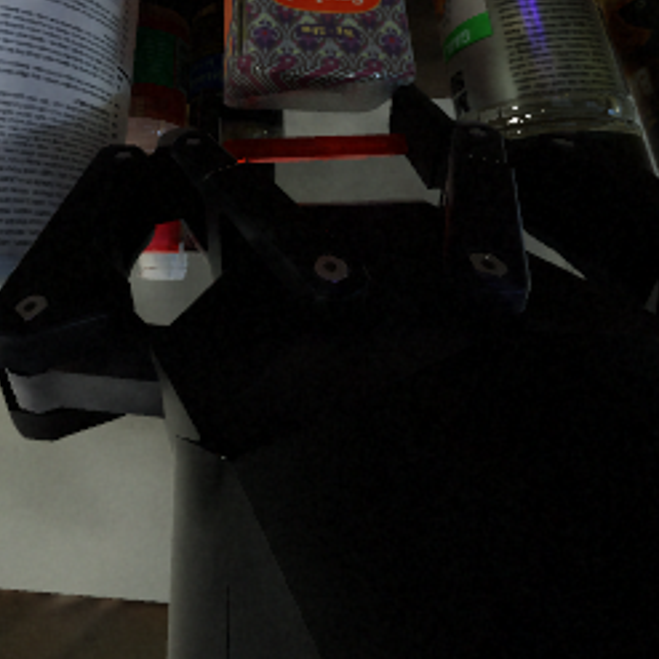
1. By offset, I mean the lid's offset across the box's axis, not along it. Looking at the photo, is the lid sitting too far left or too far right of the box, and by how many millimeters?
Too far left, 4.1 mm
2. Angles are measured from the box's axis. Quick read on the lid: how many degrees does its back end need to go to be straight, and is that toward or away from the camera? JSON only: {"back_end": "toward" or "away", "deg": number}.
{"back_end": "toward", "deg": 11}
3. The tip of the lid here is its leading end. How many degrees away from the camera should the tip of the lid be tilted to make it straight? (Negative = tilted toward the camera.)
11°
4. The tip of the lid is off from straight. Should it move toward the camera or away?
away
